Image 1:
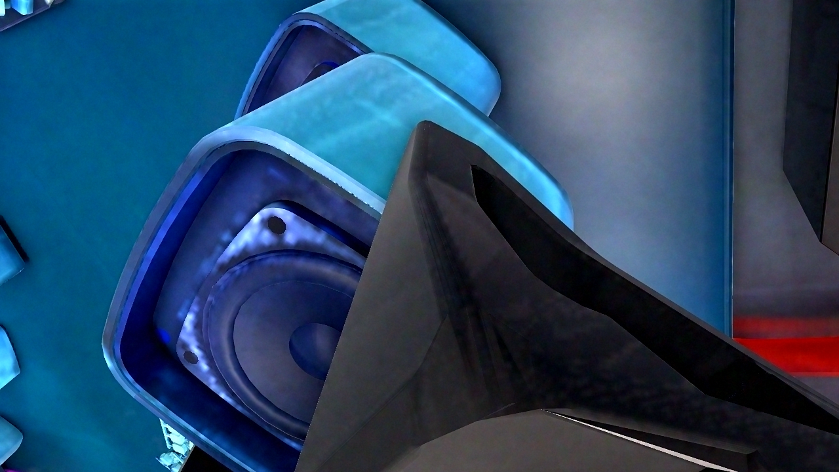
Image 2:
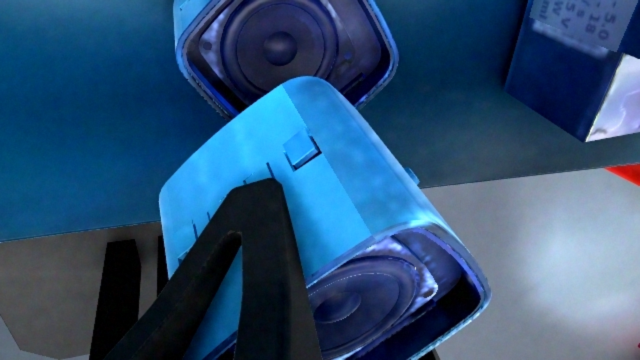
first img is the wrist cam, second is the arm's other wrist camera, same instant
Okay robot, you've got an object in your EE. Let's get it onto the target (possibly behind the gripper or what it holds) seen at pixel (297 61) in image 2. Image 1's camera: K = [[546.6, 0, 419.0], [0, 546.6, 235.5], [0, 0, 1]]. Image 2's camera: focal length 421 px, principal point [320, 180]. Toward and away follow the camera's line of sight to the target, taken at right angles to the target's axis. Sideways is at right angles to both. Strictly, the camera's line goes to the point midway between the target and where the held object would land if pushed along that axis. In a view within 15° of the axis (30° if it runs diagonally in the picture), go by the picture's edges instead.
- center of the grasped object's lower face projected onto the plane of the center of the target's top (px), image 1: [438, 166]
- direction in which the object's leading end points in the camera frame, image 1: [0.24, -0.45, 0.86]

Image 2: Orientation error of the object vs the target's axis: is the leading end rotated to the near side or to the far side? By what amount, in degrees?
near side, 7°
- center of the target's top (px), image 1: [336, 149]
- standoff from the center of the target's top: 33.6 mm
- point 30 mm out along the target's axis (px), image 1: [293, 190]

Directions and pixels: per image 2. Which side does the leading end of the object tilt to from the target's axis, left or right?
left

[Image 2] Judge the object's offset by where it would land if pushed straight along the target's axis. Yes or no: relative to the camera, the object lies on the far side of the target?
Yes
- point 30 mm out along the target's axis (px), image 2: [318, 92]
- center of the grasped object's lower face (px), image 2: [287, 185]
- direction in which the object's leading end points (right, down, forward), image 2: [-0.35, -0.63, 0.69]
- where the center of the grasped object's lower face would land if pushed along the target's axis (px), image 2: [269, 140]
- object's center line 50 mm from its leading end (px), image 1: [339, 327]
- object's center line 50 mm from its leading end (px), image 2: [338, 296]
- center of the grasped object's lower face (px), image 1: [405, 219]

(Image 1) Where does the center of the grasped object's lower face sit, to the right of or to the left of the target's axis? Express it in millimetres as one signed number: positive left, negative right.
-29.4
